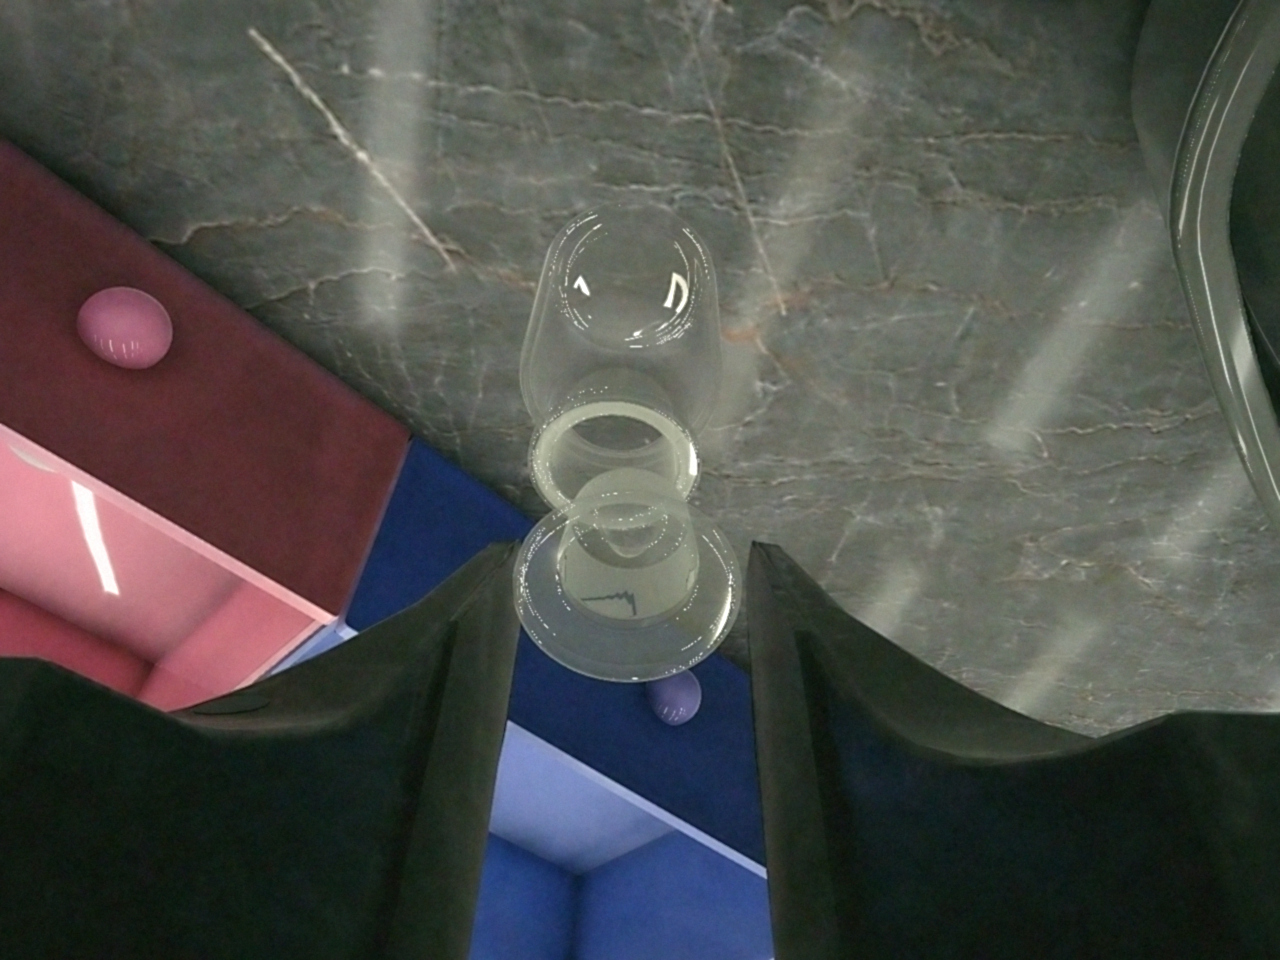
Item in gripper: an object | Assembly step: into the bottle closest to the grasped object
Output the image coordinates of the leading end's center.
(629, 520)
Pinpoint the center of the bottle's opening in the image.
(614, 468)
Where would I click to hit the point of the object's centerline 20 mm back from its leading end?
(627, 583)
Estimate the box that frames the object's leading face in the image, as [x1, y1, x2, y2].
[570, 467, 689, 569]
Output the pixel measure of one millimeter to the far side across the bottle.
4.0
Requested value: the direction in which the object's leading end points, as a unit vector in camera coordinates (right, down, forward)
[0.01, -0.49, 0.87]
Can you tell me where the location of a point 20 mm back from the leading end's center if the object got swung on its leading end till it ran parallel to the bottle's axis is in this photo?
(625, 599)
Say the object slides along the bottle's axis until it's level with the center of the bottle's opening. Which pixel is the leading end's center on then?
(631, 482)
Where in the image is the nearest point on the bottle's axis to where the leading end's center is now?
(611, 506)
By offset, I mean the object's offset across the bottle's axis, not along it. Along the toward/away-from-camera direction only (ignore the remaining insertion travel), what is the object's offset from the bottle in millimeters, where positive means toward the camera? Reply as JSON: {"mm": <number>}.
{"mm": -3.2}
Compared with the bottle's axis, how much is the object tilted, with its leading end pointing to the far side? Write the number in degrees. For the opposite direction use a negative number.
10
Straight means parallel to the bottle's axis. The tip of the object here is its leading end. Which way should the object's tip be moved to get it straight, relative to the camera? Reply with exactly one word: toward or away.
toward
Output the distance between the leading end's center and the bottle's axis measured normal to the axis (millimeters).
4.8 mm
